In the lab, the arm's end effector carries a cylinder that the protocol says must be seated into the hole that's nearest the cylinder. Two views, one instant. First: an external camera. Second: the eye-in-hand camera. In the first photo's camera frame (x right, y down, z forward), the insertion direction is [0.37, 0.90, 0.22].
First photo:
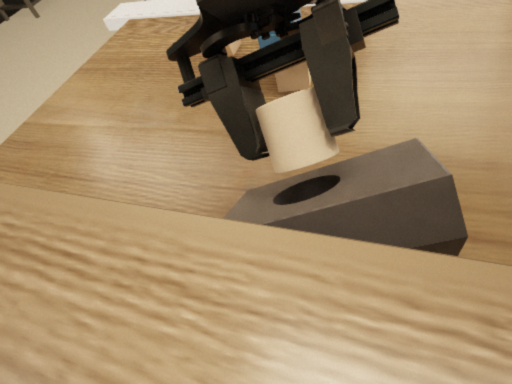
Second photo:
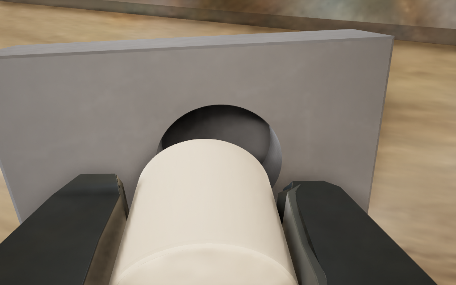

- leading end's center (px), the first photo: (306, 162)
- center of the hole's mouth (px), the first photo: (305, 189)
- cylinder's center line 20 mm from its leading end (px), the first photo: (293, 120)
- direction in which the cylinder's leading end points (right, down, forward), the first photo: [0.32, 0.93, 0.15]
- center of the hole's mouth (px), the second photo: (219, 164)
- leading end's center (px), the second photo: (204, 195)
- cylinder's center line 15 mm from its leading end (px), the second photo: (204, 242)
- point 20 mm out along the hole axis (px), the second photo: (225, 207)
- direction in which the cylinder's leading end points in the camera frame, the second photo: [-0.06, -0.46, 0.88]
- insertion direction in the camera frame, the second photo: [-0.08, -0.39, 0.92]
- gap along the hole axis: 11.5 mm
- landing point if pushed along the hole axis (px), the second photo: (203, 171)
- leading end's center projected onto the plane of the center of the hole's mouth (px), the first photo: (315, 185)
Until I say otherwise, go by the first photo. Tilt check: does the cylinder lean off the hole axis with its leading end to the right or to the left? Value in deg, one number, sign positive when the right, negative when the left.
-2
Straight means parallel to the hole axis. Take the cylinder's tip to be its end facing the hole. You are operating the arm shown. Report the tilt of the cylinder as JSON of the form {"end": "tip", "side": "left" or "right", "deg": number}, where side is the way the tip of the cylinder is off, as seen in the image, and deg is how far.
{"end": "tip", "side": "left", "deg": 2}
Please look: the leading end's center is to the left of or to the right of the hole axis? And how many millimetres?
4.6 mm right
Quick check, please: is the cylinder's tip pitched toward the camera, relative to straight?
Yes
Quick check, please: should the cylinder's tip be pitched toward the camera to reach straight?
No
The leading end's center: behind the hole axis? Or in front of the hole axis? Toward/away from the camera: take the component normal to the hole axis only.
behind
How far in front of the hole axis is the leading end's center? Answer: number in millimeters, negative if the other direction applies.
-0.9
